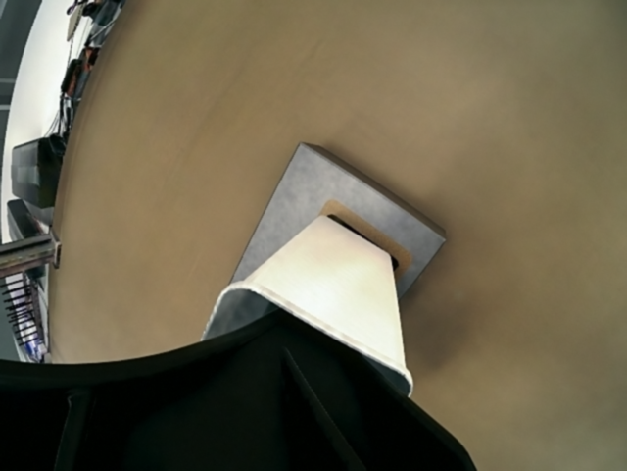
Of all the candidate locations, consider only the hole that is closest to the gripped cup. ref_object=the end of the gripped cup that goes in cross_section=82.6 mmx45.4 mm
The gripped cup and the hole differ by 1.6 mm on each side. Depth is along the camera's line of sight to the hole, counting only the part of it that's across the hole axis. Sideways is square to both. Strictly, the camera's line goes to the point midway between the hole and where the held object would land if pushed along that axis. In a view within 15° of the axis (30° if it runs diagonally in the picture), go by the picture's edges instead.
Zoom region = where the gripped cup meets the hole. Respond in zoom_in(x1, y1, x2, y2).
zoom_in(220, 140, 480, 400)
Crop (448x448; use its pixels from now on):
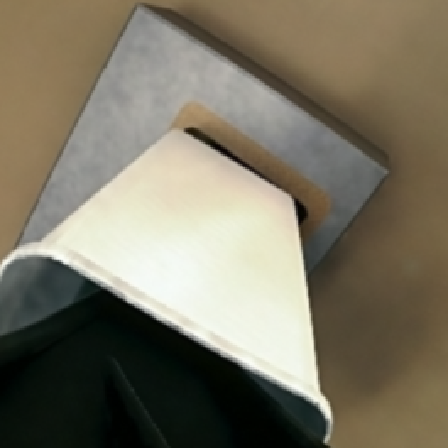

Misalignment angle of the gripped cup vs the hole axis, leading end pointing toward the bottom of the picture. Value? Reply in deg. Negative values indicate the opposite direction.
-12

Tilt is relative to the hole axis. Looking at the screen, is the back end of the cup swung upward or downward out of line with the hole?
downward

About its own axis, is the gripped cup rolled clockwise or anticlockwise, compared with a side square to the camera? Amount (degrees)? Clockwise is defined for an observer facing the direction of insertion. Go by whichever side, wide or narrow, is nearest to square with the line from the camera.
Clockwise, 8°

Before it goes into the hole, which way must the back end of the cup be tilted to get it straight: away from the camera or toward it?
The back end must be tilted 3° away from the camera.

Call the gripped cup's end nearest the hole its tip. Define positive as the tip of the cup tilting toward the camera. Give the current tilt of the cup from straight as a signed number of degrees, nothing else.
-3

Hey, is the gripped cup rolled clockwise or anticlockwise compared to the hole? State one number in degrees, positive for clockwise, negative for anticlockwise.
-1

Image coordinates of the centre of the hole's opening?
(181, 265)

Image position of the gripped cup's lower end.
(171, 262)

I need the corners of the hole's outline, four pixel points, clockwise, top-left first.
(187, 121), (313, 211), (175, 381), (78, 303)

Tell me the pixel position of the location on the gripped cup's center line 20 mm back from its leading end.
(158, 292)

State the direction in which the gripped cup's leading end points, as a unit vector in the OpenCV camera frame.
[0.22, -0.29, 0.93]

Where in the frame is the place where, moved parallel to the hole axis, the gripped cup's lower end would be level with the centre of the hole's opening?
(180, 254)

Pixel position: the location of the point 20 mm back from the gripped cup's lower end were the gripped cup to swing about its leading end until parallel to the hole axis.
(146, 285)

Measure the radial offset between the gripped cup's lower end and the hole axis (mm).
4 mm
